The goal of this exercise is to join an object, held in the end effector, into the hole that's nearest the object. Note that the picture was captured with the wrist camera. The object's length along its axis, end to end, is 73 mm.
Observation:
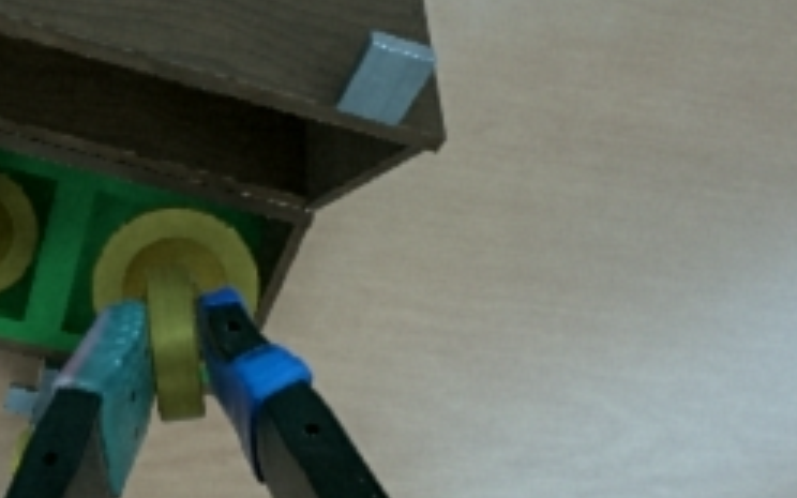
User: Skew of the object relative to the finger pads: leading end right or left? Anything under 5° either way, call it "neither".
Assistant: neither

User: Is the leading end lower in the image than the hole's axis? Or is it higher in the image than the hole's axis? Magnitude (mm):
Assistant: higher, 4.6 mm
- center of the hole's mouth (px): [148, 277]
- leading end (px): [175, 285]
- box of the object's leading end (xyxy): [94, 205, 256, 364]
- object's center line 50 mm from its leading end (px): [175, 330]
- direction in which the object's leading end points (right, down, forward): [-0.02, -0.12, 0.99]
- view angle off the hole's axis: 10°

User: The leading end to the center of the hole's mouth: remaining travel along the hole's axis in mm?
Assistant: Unclear when looking along the axis: roughly 30 to 57 mm. A side view would help.
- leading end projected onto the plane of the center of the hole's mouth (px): [156, 261]
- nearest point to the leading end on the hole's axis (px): [165, 304]
